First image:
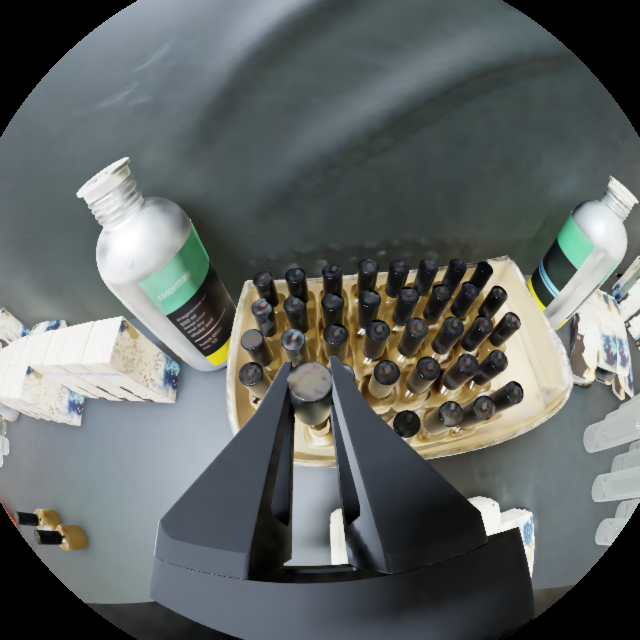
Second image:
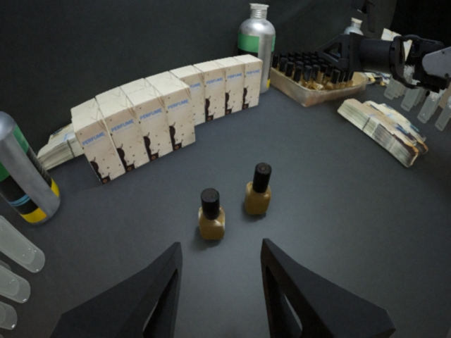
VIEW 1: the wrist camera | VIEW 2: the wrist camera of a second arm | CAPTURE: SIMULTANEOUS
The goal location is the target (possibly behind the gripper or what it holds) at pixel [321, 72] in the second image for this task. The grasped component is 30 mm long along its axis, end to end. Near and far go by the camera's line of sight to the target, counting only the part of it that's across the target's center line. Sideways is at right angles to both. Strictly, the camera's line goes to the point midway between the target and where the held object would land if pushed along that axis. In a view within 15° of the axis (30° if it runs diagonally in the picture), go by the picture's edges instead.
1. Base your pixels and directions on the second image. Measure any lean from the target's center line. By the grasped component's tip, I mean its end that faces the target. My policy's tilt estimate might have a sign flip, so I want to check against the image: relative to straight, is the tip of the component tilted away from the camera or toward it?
The tip is tilted toward the camera.
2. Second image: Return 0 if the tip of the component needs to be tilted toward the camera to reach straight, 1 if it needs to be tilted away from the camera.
1
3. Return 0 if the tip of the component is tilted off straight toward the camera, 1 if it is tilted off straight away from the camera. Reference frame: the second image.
0
